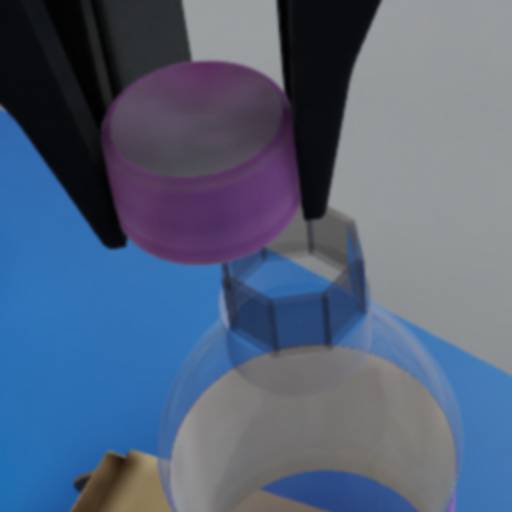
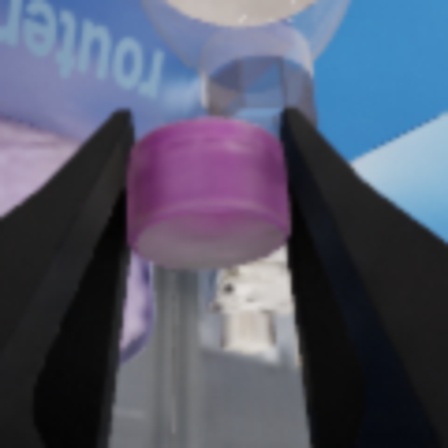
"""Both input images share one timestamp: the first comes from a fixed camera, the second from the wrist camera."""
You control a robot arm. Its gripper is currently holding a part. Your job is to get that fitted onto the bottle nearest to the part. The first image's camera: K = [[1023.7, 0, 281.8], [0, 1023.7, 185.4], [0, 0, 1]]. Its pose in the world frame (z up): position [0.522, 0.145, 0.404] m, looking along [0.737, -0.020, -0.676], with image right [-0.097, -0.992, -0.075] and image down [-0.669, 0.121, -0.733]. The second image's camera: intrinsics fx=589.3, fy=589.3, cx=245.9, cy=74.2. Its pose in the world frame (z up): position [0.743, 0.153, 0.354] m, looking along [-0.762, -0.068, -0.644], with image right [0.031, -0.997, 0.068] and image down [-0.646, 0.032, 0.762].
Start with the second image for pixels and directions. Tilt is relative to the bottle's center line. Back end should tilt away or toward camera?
toward

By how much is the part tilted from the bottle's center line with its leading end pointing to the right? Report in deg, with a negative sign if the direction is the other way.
0

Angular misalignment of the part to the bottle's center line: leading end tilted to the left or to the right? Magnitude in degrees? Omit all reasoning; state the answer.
0 degrees

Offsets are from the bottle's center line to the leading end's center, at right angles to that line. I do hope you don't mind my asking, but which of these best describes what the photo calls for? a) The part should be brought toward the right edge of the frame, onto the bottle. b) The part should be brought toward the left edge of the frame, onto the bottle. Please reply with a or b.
a

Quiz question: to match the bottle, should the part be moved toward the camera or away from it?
Away from it

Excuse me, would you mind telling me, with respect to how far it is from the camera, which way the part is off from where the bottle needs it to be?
Too near the camera
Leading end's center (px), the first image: (209, 195)
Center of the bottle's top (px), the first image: (289, 248)
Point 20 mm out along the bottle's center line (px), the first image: (280, 156)
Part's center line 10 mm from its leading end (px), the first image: (201, 150)
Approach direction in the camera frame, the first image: [0.08, 0.73, 0.68]
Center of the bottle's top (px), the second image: (262, 137)
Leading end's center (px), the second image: (207, 159)
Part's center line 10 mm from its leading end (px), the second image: (208, 207)
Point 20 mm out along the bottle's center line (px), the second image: (271, 224)
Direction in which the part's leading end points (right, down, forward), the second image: [-0.07, -0.79, 0.61]
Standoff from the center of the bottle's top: 0.0086 m
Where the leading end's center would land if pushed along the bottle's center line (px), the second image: (206, 123)
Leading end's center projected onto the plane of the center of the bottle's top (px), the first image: (215, 233)

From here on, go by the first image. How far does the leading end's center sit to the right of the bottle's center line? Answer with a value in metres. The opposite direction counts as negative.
-0.0118

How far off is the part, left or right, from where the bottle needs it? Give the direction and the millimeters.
11.8 mm left

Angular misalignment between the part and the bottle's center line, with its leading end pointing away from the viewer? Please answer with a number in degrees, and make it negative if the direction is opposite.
2

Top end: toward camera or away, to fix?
away
